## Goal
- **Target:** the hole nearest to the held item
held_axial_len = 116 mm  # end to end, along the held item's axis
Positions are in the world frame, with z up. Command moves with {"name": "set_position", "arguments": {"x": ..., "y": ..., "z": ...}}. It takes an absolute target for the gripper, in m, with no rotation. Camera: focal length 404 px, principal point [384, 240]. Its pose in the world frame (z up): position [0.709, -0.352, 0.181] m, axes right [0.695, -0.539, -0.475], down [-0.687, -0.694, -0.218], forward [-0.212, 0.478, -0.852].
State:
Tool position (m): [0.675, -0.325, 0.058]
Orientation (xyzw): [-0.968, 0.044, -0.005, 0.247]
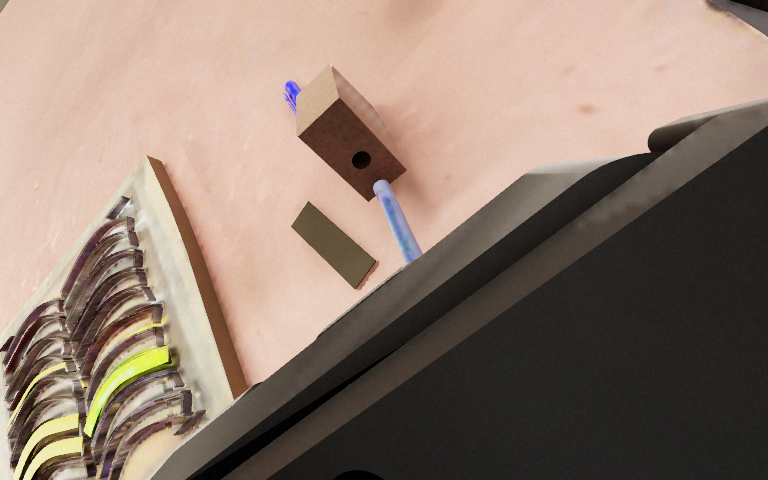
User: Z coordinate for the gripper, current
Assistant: 0.058 m
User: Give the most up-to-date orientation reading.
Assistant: [-0.968, 0.044, -0.005, 0.247]
